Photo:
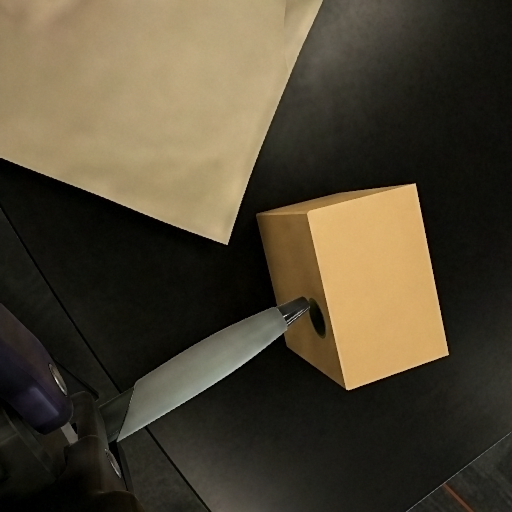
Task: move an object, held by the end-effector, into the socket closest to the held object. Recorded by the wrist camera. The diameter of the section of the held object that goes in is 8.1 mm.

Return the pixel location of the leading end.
[306, 302]
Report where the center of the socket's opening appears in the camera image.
[316, 318]
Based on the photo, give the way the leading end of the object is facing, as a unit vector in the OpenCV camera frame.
[0.84, -0.47, 0.27]
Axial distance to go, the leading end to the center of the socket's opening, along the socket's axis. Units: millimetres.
3 mm
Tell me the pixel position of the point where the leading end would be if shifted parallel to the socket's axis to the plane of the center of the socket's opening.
[315, 299]
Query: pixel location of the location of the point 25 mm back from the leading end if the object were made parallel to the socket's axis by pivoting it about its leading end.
[216, 329]
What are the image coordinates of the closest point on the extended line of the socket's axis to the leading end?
[307, 321]
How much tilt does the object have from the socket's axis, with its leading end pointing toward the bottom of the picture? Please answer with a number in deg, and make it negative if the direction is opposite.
-14
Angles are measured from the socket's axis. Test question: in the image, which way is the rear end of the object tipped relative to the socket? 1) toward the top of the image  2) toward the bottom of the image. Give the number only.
2
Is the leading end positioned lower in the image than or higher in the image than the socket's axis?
Higher
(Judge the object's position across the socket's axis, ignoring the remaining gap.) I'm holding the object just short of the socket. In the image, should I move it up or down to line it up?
down
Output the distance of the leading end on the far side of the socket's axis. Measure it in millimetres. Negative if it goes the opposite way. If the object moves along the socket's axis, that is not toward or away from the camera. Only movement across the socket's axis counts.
-4
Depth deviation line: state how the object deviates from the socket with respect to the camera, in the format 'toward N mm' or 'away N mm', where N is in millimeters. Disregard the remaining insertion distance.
toward 4 mm
